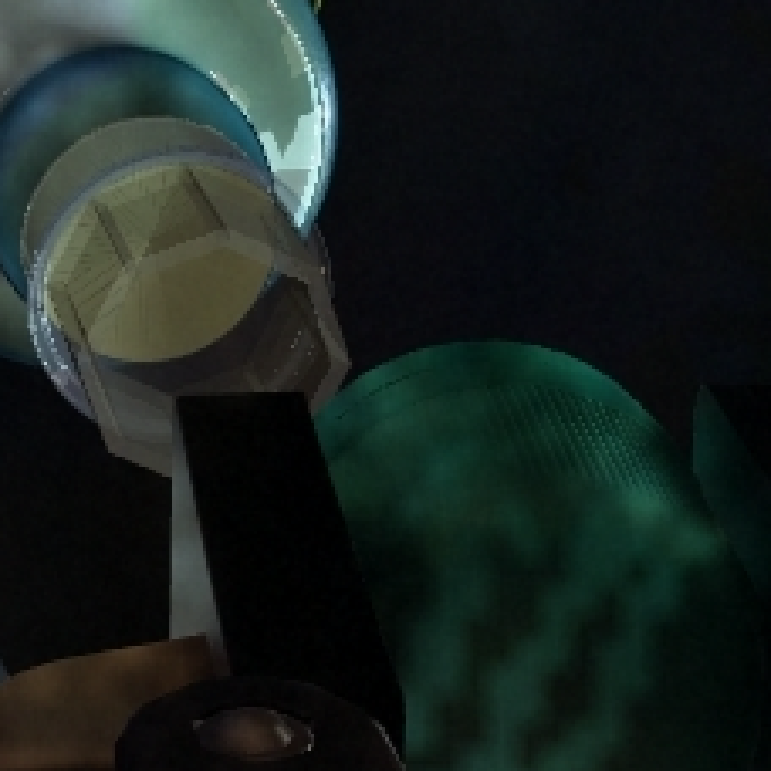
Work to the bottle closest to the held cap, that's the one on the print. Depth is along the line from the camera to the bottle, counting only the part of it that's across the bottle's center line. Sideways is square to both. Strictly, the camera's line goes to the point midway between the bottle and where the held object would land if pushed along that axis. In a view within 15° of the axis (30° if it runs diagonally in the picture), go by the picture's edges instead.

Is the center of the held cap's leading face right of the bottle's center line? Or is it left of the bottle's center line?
Right
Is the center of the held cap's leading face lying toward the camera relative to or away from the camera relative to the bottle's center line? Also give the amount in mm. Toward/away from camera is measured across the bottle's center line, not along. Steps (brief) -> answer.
Leading end at (471, 534), bottle at (213, 361)
Gap along the axis ≈ 47.4 mm
Pushed straight on, it lands at (305, 285)
Its miss has a component of 19.5 px toward the camera
Scale that way ≈ 12.48 px/mm
Offset = 19.5 / 12.48 = 1.6 mm
So: Toward, 1.6 mm
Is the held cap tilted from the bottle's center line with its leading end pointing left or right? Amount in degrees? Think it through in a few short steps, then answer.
Leading end at (471, 534)
20 mm back along its center line: (538, 696)
If it were straight, that would be at (569, 681)
The difference has a component of 33.8 px left
At about 19.0 px/mm, that's 33.8 / 19.0 = 1.8 mm
Its tail end leans asin(1.8 / 20) = 5° that way, so its leading end points right
So: Right, 5°
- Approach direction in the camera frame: [-0.11, -0.32, 0.94]
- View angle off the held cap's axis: 27°
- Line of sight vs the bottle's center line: 22°
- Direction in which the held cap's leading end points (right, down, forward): [-0.03, -0.36, 0.93]
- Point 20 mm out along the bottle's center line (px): (266, 459)
